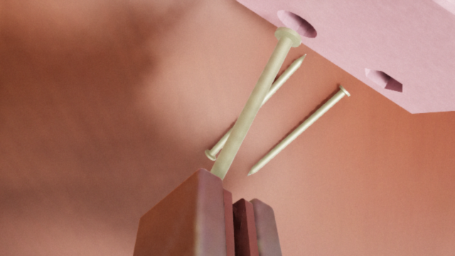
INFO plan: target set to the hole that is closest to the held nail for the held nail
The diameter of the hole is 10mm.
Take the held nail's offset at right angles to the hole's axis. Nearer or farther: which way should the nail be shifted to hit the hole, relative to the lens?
Farther
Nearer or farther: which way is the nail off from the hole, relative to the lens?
Nearer
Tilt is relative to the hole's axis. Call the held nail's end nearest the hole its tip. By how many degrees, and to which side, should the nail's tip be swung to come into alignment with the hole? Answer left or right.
4.5 degrees, right
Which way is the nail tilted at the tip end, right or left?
Left
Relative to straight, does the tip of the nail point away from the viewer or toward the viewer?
away
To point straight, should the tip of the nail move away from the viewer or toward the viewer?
toward
